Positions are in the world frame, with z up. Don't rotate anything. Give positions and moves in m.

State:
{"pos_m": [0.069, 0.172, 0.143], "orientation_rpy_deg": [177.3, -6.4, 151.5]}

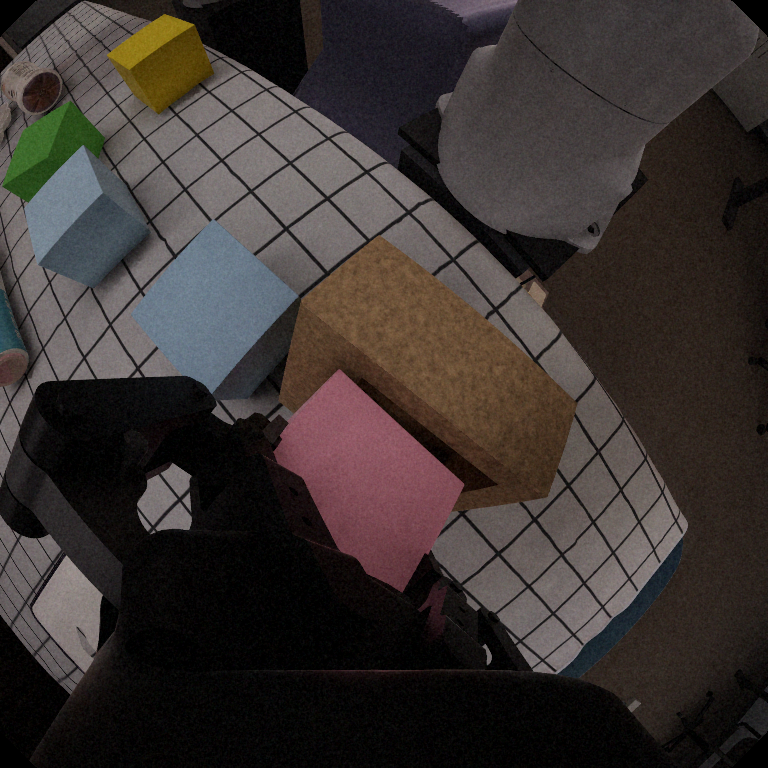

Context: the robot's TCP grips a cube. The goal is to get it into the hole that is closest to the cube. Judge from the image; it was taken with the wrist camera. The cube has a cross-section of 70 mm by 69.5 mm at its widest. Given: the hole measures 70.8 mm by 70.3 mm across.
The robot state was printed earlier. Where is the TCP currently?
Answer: [0.069, 0.172, 0.143]
